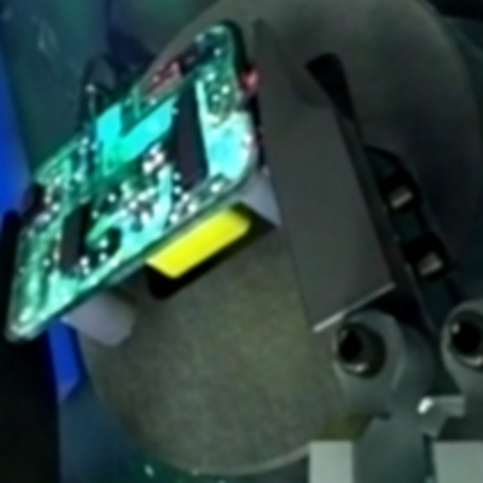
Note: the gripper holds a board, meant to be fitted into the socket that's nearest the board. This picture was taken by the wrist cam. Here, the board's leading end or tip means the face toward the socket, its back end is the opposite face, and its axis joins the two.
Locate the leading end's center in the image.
[199, 227]

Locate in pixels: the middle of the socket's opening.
[238, 178]

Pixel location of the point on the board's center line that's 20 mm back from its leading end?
[126, 178]

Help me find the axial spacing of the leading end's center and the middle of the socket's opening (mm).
5.0 mm

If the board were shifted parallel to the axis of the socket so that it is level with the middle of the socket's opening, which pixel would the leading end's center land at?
[216, 236]

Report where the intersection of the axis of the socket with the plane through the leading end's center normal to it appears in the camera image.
[222, 169]

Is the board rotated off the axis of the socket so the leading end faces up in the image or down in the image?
down

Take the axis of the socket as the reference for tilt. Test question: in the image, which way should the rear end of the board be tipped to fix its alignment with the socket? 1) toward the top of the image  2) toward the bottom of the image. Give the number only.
2

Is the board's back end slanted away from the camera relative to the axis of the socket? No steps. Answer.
yes

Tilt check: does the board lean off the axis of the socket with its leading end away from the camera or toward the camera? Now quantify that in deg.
toward, 5°

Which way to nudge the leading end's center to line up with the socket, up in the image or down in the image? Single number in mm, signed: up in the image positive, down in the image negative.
+12.1

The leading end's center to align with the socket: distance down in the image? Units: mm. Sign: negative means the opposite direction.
-12.1

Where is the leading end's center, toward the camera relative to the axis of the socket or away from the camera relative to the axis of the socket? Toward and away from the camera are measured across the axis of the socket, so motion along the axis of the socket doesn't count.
toward

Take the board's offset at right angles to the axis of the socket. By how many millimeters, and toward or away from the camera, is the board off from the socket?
1.6 mm toward the camera.
